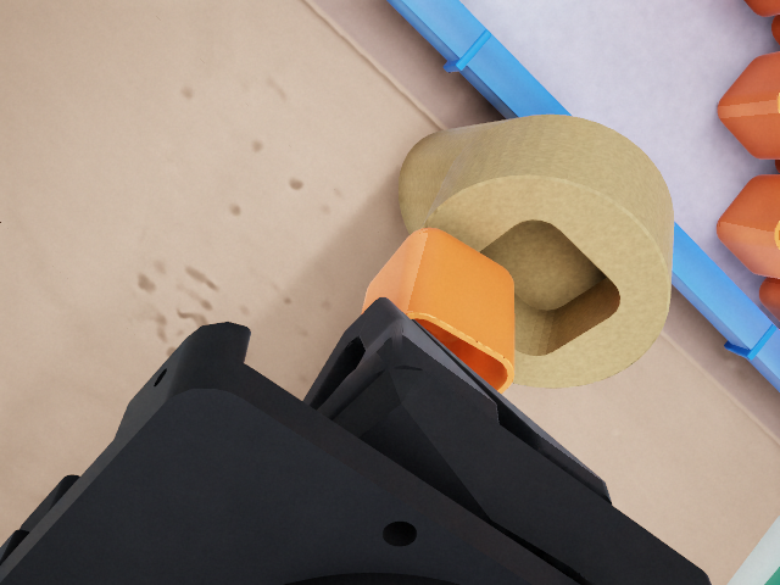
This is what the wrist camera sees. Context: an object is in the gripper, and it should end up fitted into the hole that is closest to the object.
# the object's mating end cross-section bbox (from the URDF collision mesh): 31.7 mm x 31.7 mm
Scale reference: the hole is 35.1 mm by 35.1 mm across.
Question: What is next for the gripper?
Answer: Tilt the object's tail end 9° left, pivoting on its leading end. Turn it 9° clockwise, as seen from its tail end. Shift the object 23.5 mm right and 5.4 mm closer to the camera. Then slide it straight in.
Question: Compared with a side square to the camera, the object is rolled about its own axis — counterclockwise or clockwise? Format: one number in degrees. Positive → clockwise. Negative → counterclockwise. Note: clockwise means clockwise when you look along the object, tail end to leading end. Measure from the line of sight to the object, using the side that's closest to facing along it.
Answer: +29
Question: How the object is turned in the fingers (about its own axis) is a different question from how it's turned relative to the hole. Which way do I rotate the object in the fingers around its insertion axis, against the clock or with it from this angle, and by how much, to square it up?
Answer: With the clock, 8°
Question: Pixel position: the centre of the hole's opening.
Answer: (534, 291)
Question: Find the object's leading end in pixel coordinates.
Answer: (439, 286)
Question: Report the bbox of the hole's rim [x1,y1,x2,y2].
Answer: [440, 208, 633, 365]
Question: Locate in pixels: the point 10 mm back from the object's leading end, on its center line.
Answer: (436, 310)
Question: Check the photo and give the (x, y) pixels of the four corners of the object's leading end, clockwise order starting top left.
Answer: (423, 215), (524, 277), (454, 349), (358, 294)
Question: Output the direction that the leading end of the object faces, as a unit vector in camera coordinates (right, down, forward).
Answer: [0.12, -0.61, 0.78]
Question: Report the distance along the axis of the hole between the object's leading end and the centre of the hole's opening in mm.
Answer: 3.4 mm
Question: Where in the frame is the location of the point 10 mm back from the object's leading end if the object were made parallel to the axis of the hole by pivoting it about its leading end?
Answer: (430, 308)
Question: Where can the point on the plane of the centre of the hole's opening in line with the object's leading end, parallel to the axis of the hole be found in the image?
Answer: (442, 278)
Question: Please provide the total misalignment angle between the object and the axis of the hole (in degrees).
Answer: 10
